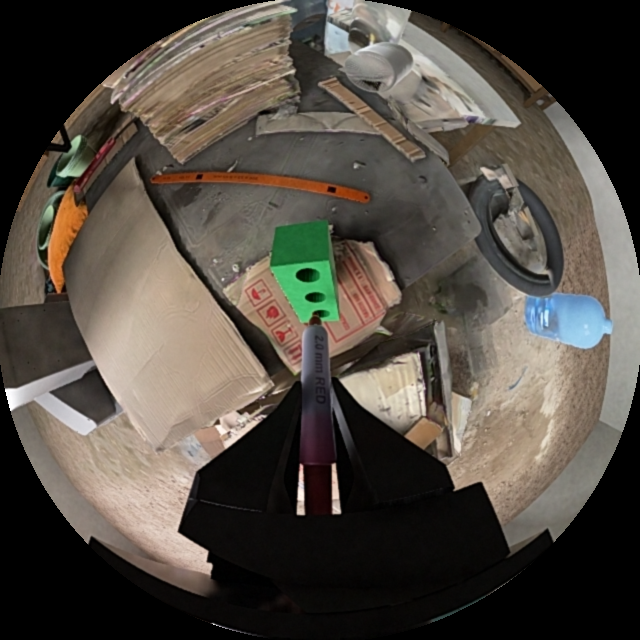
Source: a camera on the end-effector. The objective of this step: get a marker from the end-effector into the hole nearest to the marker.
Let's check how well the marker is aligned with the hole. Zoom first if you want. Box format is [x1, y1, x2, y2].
[260, 280, 360, 380]
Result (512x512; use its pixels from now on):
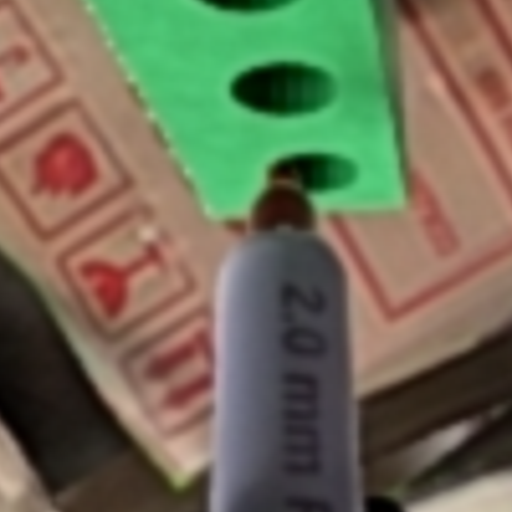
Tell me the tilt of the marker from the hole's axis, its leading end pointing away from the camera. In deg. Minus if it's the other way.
17.2
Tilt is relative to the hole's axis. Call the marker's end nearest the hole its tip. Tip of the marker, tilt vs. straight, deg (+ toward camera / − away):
-17.2°
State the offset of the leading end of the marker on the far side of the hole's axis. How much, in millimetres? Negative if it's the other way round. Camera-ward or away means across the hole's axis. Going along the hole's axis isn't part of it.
1.9
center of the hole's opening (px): [285, 90]
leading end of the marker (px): [282, 162]
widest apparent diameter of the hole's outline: 111 px
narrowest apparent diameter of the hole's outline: 54 px
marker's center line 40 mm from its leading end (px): [285, 423]
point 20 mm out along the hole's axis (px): [284, 226]
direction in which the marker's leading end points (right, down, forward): [-0.02, -0.76, 0.65]
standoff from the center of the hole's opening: 10.0 mm
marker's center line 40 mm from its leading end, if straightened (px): [281, 458]
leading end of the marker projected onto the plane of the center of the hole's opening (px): [282, 97]
